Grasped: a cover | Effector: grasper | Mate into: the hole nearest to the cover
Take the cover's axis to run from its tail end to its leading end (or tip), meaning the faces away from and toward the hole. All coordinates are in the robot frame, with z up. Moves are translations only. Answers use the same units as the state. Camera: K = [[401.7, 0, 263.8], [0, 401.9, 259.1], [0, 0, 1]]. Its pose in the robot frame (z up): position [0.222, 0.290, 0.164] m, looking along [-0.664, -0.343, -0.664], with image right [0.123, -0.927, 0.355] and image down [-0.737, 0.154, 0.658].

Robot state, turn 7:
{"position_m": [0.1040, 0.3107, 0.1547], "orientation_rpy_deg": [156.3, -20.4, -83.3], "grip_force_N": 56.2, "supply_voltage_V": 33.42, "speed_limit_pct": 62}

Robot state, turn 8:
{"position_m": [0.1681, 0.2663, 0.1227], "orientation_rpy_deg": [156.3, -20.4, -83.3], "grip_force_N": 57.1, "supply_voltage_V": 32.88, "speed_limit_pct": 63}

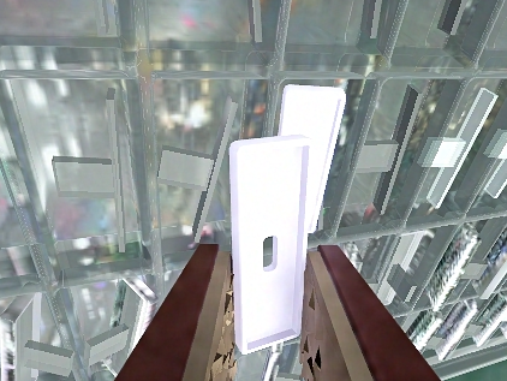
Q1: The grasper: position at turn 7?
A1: [0.1040, 0.3107, 0.1547]
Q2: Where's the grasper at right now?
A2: [0.1681, 0.2663, 0.1227]
